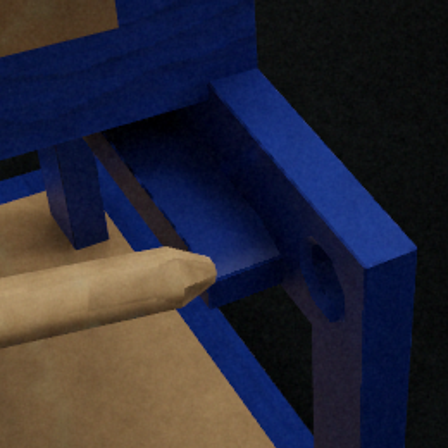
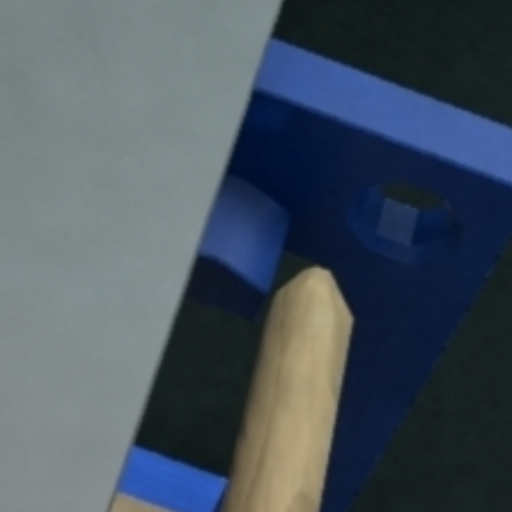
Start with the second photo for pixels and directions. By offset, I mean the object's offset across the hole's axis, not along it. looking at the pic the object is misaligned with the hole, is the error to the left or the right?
to the left

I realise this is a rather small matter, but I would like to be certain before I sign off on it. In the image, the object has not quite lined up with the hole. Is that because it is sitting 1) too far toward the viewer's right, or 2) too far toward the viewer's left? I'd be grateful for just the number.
2

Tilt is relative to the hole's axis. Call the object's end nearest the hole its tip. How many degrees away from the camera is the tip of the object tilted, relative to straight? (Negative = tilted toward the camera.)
12°

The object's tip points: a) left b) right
a

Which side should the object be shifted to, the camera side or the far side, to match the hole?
The far side, 2.3 mm.

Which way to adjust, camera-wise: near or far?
Far.

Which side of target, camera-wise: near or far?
Near.
